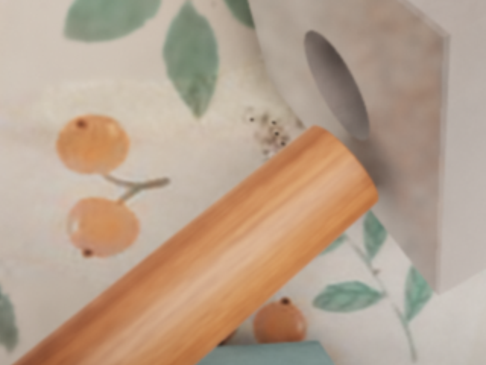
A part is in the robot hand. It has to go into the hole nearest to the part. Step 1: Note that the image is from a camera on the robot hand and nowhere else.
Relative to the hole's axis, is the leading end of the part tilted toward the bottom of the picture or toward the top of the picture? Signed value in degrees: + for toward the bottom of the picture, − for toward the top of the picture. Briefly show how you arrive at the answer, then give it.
Leading end at (344, 162)
50 mm back along its center line: (190, 290)
If it were straight, that would be at (169, 256)
The difference has a component of 40.1 px toward the bottom of the picture
At about 4.17 px/mm, that's 40.1 / 4.17 = 9.6 mm
Its tail end leans asin(9.6 / 50) = 11° that way, so its leading end points toward the top of the picture
So: -11
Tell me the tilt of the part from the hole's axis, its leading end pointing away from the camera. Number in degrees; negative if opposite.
0
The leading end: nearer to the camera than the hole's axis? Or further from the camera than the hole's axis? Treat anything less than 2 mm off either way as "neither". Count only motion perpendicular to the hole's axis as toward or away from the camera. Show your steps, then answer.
Leading end at (344, 162), hole at (335, 85)
Gap along the axis ≈ 5.5 mm
Pushed straight in, it lands at (362, 152)
Its miss has a component of 8.5 px further from the camera
Scale that way ≈ 1.15 px/mm
Offset = 8.5 / 1.15 = 7.4 mm
So: further
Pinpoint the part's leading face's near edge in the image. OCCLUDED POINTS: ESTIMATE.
(358, 158)
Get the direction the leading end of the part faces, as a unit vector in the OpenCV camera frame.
[0.78, -0.61, 0.15]
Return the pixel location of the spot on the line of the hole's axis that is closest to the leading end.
(316, 95)
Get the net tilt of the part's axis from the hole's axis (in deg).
11
